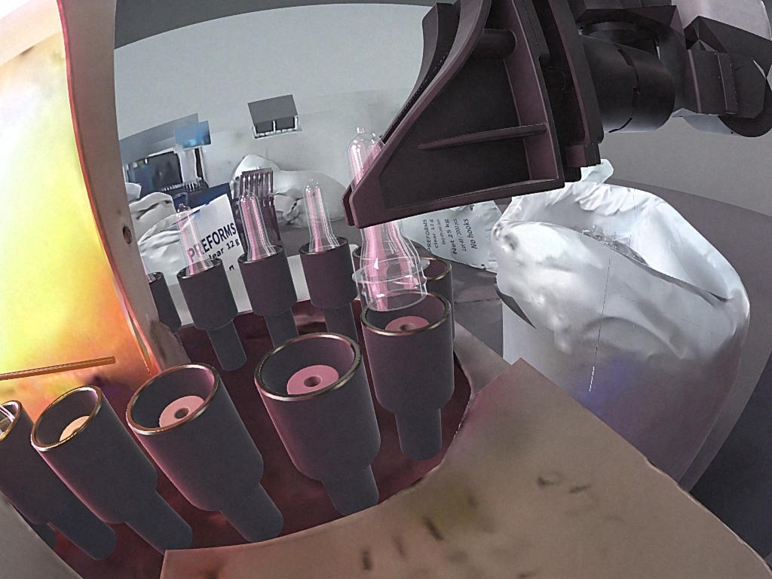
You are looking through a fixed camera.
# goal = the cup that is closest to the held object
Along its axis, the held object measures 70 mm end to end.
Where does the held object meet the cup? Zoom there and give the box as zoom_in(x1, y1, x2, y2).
zoom_in(260, 80, 620, 440)
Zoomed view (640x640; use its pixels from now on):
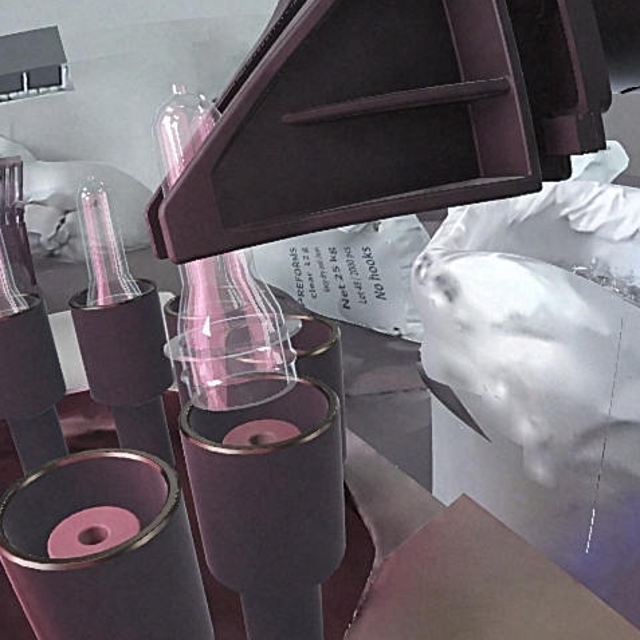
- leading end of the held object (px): (243, 388)
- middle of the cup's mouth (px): (258, 406)
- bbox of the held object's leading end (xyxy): [190, 369, 297, 410]
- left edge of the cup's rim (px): (187, 416)
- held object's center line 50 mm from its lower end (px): (197, 173)
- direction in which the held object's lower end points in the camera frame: [0.20, 0.93, 0.30]
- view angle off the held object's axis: 71 deg
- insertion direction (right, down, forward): [0.14, 0.90, 0.41]
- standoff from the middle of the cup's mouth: 6.4 mm
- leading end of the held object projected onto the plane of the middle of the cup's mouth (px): (246, 412)
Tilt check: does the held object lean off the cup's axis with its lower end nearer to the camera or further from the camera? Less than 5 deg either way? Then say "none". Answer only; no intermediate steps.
nearer
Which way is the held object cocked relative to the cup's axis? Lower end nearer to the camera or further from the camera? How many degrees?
nearer, 7 deg
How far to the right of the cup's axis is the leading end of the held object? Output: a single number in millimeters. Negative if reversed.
-2.8
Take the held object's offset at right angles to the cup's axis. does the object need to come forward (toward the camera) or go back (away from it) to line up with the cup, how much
back, 2.2 mm
